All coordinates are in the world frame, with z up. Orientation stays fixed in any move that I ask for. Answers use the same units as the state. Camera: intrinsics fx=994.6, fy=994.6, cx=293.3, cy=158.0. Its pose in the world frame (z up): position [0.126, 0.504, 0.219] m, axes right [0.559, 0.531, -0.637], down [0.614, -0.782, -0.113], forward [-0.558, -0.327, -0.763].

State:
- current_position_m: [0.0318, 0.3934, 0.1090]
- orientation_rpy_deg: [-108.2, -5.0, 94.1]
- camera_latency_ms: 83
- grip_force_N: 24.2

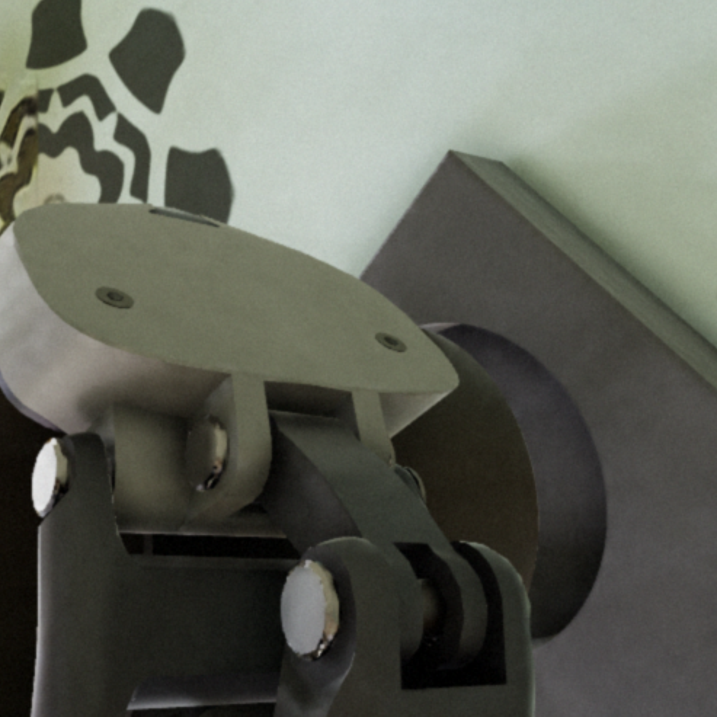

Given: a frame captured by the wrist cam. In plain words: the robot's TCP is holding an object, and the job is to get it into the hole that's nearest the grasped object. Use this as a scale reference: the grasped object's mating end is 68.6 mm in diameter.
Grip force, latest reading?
24.2 N
